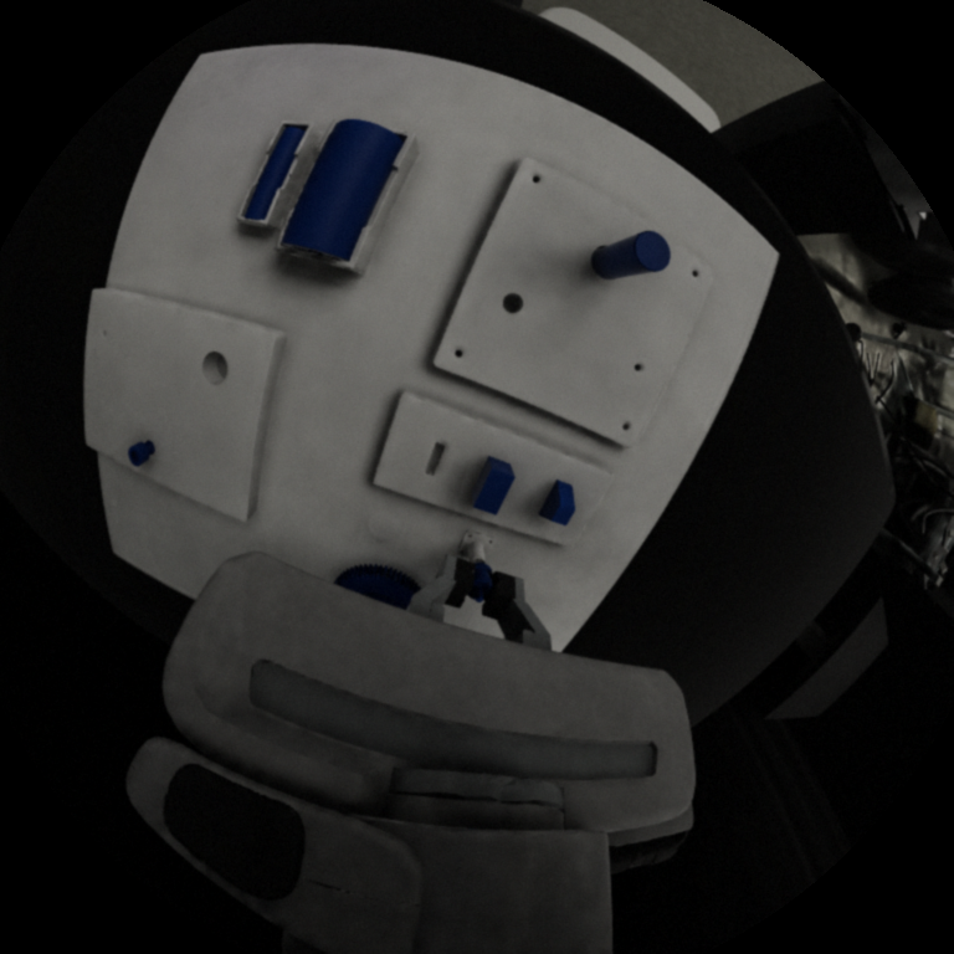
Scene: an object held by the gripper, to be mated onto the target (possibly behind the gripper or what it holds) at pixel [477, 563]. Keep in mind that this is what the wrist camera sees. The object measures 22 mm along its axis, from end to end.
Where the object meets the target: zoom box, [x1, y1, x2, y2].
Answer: [410, 500, 540, 630]
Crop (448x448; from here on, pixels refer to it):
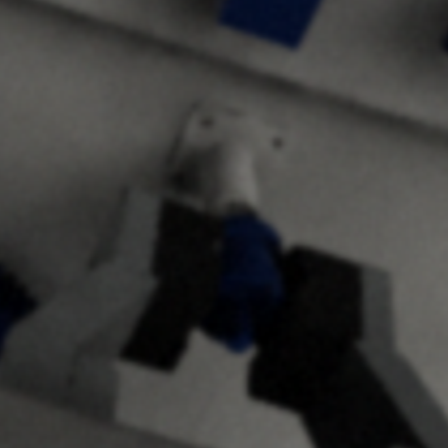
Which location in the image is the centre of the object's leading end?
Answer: [236, 250]
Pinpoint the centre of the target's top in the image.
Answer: [231, 216]
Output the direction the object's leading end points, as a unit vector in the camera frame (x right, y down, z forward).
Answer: [-0.01, -0.35, 0.94]
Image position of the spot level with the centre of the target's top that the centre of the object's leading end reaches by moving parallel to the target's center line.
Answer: [232, 206]
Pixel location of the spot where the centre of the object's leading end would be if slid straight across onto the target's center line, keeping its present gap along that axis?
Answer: [236, 261]
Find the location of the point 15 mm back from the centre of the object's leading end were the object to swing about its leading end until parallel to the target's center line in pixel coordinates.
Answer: [243, 319]
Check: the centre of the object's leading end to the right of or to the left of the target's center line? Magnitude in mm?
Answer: 0.3 mm right
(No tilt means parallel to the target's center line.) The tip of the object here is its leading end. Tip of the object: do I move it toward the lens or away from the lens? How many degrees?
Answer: Toward the lens, 4°
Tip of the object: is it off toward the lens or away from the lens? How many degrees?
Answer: Away from the lens, 4°
